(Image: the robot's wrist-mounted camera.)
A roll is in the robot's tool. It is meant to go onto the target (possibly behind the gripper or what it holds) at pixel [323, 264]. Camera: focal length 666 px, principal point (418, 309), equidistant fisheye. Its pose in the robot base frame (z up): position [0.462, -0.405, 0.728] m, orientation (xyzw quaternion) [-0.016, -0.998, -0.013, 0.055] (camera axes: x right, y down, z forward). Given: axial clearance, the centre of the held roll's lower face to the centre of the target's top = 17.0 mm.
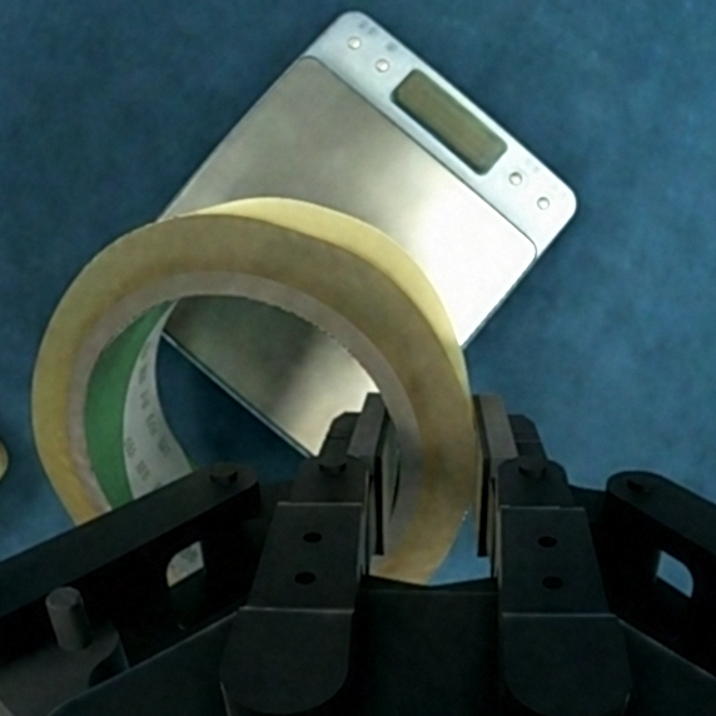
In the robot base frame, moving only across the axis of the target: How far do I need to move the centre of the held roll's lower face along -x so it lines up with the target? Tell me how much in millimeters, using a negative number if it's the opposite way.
14
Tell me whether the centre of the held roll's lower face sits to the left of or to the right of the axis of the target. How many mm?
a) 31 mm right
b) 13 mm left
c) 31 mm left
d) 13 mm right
b
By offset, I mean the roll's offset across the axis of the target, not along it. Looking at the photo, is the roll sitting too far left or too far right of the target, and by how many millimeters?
Too far left, 13 mm
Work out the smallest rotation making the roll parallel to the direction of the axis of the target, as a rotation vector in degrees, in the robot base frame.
[12, -8, 0]
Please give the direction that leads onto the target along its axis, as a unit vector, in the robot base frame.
[0.00, 0.00, -1.00]
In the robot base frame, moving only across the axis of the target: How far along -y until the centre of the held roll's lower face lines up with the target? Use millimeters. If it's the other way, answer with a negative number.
35
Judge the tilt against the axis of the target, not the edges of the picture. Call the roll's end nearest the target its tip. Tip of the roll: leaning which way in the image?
Right
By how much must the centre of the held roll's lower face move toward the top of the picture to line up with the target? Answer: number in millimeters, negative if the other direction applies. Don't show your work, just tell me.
35
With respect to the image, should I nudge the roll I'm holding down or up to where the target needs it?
up
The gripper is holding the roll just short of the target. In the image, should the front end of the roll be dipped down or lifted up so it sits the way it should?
down
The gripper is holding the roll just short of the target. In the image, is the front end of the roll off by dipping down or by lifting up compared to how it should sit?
up
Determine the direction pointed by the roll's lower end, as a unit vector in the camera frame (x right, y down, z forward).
[0.02, -0.23, 0.97]
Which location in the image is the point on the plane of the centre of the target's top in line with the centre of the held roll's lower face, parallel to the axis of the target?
(282, 379)
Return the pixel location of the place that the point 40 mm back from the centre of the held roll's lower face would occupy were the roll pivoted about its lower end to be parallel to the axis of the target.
(259, 412)
